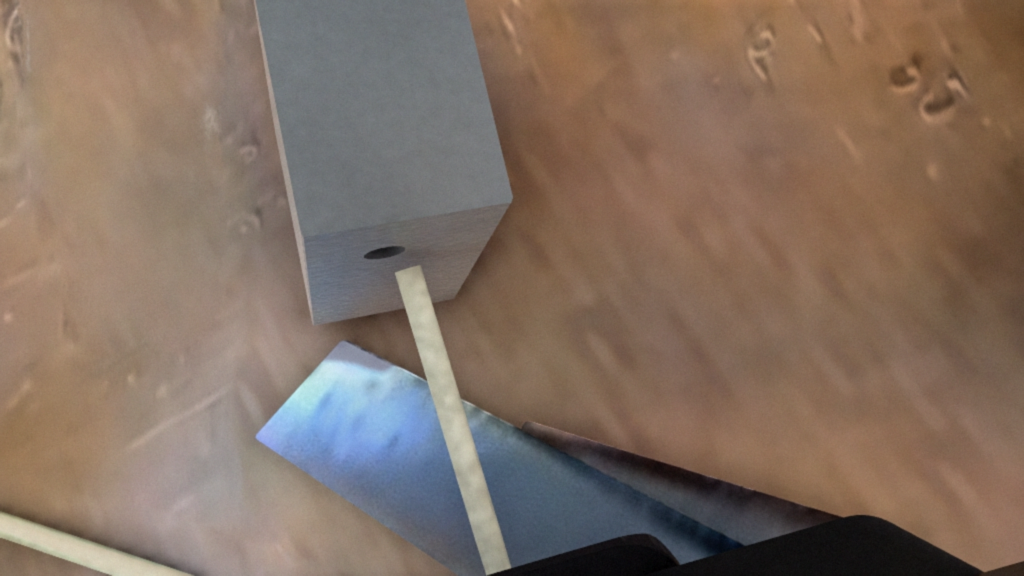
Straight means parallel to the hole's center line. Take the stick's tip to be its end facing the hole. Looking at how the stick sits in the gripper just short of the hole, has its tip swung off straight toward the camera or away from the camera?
Its tip has swung 10° toward the camera.
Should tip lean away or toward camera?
away
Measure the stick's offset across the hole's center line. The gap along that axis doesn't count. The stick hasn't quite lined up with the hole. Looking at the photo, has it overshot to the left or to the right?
It has overshot to the right.
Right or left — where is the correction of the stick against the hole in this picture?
Left
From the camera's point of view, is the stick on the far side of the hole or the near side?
The far side
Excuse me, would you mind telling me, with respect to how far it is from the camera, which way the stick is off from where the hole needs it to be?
Too far from the camera
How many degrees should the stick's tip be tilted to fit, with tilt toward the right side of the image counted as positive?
5°
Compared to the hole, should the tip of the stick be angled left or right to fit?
Right.
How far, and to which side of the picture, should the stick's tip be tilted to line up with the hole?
5° to the right
